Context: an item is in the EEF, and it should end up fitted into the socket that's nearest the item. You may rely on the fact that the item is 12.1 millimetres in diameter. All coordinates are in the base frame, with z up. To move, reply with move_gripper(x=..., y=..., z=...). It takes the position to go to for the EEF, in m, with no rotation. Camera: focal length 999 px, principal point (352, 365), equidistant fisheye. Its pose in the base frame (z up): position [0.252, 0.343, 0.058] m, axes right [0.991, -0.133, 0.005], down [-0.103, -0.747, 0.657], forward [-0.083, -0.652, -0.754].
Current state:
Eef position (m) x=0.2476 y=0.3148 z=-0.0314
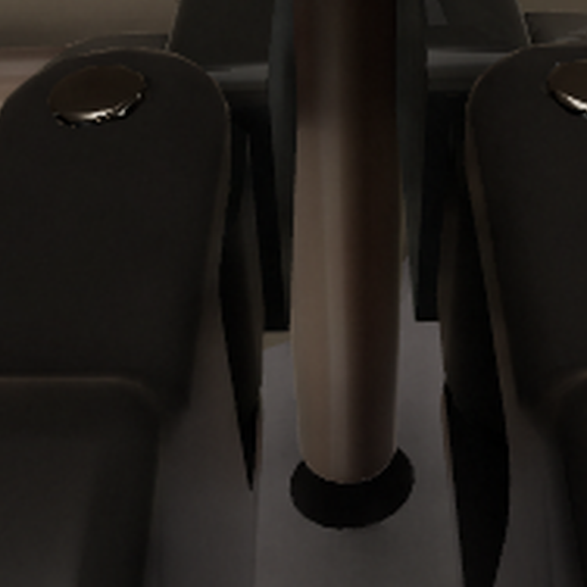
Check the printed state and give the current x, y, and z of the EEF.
x=0.2476 y=0.3148 z=-0.0314
